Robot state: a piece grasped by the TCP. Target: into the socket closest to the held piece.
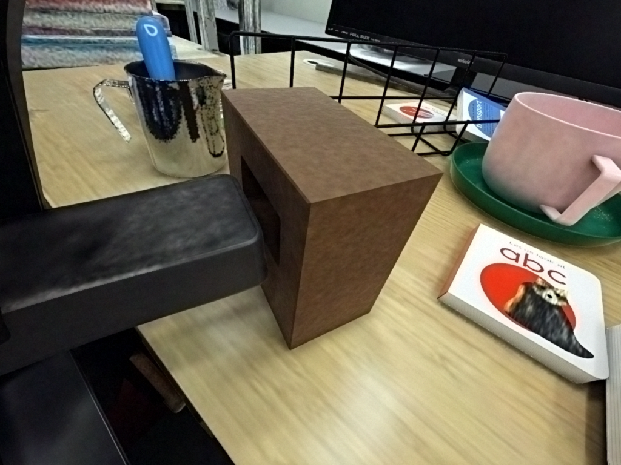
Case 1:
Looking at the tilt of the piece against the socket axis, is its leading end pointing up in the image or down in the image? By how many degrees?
Up, 1.2°
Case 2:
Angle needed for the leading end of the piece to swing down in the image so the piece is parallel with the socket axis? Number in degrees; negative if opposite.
1.2
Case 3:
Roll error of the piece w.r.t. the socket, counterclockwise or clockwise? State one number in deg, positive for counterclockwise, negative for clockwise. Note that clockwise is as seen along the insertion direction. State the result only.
0.6
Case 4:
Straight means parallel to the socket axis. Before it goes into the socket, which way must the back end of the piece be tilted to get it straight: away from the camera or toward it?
The back end must be tilted 3.9° toward the camera.
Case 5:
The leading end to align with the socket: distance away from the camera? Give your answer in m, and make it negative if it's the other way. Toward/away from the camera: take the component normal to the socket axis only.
0.002
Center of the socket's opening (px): (258, 207)
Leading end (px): (253, 223)
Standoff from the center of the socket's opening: 0.005 m
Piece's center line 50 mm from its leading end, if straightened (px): (133, 252)
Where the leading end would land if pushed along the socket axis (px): (262, 220)
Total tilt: 4.1°
